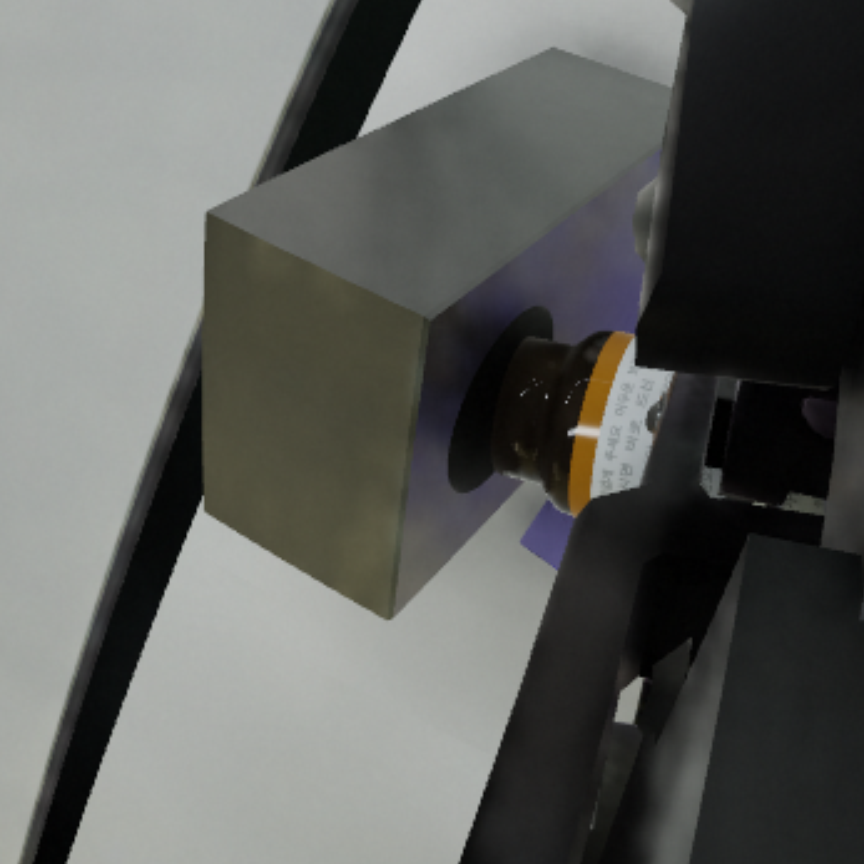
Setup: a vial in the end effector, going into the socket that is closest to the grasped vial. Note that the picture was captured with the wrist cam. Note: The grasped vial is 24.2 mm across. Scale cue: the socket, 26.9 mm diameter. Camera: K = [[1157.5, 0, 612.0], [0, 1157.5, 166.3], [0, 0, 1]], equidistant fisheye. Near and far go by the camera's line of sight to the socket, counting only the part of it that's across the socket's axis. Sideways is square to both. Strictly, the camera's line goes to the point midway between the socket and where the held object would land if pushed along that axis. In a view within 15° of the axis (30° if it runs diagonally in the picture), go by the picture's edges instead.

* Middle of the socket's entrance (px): (503, 400)
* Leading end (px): (516, 405)
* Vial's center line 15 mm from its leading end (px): (629, 431)
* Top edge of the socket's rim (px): (546, 308)
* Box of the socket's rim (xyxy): [447, 305, 553, 492]
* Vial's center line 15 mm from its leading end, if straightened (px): (621, 453)
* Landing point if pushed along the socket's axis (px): (497, 396)
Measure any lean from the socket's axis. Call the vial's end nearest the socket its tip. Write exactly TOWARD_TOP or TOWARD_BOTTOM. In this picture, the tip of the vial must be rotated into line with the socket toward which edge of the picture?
TOWARD_TOP
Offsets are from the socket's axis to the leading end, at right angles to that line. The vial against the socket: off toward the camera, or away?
toward the camera
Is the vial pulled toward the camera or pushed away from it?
pulled
